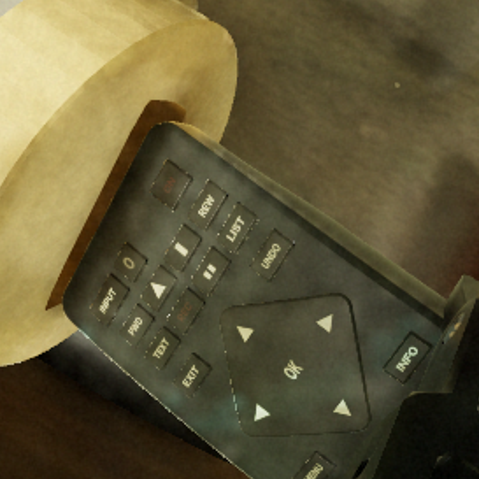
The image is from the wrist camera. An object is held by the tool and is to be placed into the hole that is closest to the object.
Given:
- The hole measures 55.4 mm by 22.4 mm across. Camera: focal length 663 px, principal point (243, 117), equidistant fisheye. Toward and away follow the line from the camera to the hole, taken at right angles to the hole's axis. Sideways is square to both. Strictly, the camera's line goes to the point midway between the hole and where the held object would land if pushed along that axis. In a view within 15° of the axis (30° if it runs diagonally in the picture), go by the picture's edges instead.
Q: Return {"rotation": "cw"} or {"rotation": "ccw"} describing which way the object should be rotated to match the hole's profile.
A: {"rotation": "ccw"}

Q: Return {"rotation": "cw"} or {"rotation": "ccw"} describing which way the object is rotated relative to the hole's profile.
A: {"rotation": "cw"}

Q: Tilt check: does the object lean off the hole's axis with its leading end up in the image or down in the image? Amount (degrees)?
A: up, 3°

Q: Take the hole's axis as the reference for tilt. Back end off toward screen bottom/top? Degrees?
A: Toward screen bottom, 3°

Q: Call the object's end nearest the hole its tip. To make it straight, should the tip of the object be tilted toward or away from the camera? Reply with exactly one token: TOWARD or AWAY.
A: TOWARD

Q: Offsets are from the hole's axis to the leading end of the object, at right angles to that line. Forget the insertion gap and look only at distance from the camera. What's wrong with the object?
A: Too far from the camera.

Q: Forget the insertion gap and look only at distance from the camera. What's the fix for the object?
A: Move it toward the camera.

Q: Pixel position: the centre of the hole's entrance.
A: (116, 207)

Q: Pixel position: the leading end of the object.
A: (123, 211)

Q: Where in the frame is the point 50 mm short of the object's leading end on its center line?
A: (298, 351)

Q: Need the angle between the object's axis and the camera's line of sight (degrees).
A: 65°

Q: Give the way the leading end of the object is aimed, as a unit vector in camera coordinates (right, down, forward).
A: [-0.77, -0.53, 0.37]

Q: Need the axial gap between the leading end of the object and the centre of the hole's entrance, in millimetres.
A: 1 mm

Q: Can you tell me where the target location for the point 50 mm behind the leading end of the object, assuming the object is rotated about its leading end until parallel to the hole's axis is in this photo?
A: (307, 343)

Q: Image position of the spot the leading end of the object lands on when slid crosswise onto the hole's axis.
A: (120, 210)

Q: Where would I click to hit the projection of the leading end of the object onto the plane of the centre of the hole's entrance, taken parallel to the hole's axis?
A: (120, 208)

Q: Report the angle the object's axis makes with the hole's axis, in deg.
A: 5°
